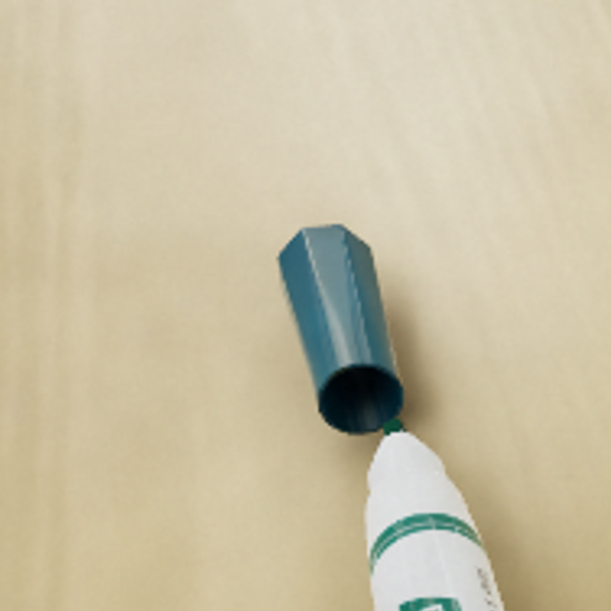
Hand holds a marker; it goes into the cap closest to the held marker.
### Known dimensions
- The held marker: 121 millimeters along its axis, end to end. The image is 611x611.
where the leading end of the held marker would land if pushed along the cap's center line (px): (388, 401)
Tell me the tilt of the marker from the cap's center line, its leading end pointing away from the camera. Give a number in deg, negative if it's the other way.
9
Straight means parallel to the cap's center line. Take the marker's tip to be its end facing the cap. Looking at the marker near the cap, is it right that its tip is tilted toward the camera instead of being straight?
No
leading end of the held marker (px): (395, 428)
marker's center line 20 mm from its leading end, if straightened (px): (419, 514)
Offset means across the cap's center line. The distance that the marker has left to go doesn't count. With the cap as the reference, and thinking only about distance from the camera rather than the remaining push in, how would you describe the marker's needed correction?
Closer to the camera
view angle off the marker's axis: 32°
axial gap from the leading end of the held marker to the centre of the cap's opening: 6.5 mm
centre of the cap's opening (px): (361, 399)
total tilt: 9°
